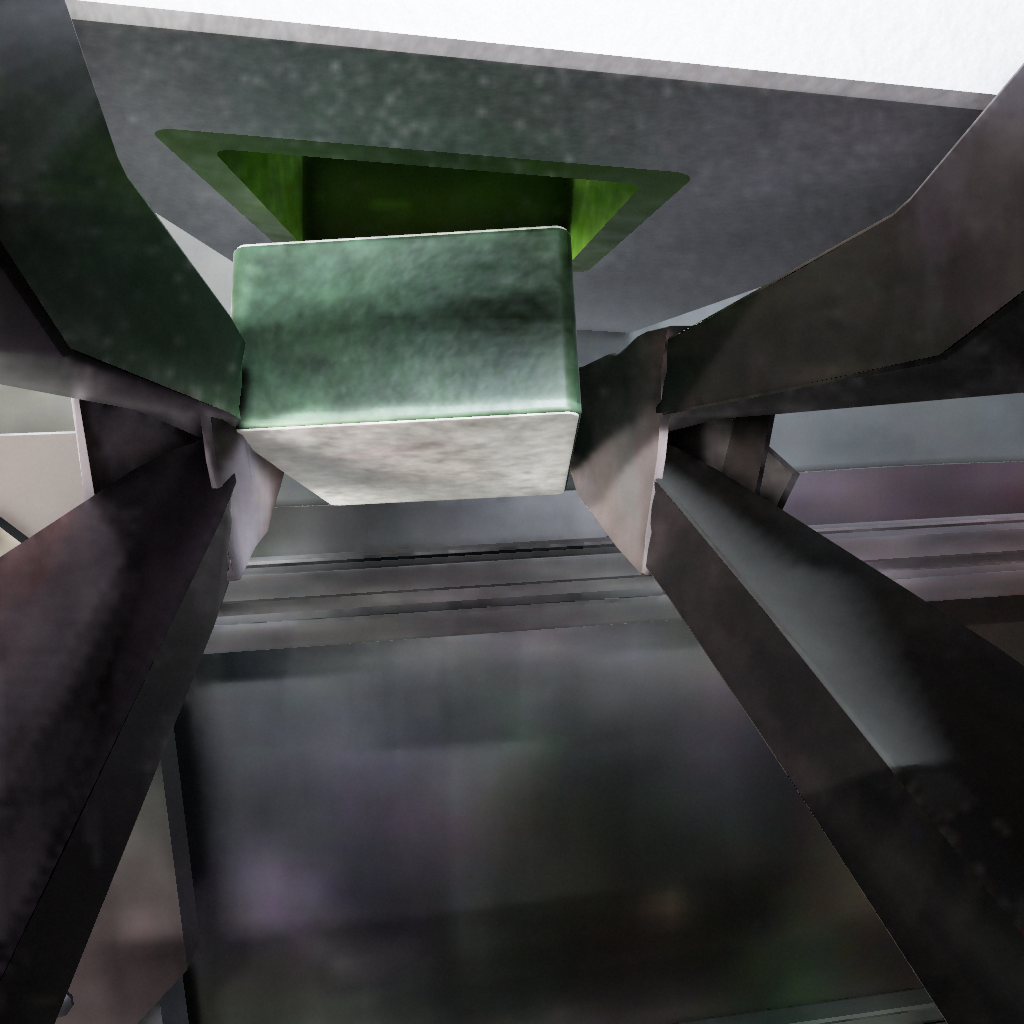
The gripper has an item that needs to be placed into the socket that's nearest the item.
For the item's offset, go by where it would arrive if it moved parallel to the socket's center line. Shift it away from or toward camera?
Toward

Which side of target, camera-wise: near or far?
Far.

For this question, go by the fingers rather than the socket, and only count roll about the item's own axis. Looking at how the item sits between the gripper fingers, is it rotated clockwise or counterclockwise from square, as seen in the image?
Counterclockwise

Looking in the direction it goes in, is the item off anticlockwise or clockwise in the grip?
anticlockwise

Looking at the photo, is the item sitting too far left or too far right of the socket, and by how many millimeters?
Too far left, 1 mm

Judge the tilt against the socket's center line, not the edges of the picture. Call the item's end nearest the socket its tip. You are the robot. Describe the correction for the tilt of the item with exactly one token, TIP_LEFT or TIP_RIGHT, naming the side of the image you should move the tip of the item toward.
TIP_RIGHT

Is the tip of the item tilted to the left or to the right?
The tip is tilted to the left.

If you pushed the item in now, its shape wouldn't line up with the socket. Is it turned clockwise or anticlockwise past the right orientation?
It's turned anticlockwise past it.

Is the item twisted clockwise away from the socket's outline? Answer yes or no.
No

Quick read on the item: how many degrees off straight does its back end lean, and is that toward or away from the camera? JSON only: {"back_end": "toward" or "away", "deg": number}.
{"back_end": "toward", "deg": 21}

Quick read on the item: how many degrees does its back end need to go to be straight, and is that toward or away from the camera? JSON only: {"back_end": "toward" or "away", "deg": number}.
{"back_end": "away", "deg": 21}
